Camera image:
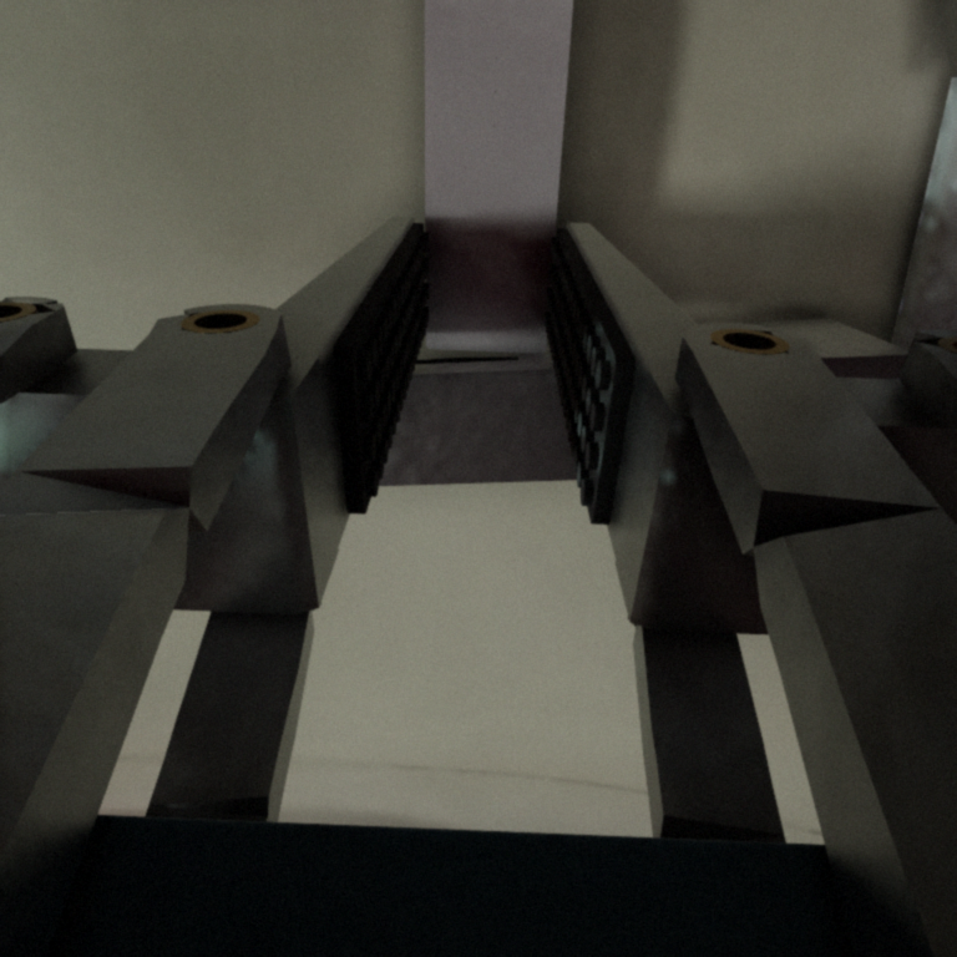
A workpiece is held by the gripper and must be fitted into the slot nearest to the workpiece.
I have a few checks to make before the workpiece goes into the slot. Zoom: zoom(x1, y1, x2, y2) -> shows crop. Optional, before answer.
zoom(260, 0, 750, 490)
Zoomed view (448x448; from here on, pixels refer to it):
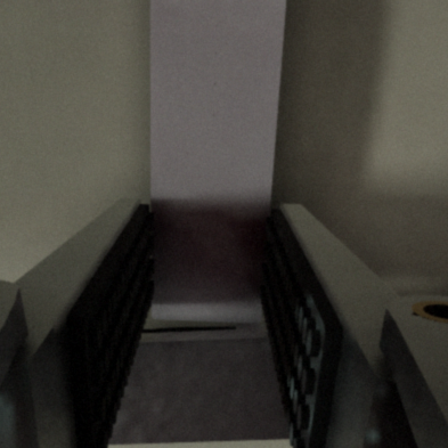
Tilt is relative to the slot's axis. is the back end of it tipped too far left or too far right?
right
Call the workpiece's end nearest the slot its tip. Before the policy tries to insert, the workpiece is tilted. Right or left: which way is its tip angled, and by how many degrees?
Left, 5 degrees
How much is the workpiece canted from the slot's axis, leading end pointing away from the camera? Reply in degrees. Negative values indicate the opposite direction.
0
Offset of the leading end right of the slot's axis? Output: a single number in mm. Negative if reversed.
6
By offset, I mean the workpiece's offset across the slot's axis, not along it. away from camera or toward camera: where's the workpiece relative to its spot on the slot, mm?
away from camera, 3 mm
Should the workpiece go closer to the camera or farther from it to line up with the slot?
Closer
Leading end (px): [206, 320]
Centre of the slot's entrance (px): [178, 329]
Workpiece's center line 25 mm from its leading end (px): [210, 205]
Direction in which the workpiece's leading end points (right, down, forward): [-0.03, 0.91, 0.41]
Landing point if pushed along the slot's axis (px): [206, 324]
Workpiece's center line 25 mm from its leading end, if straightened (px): [201, 205]
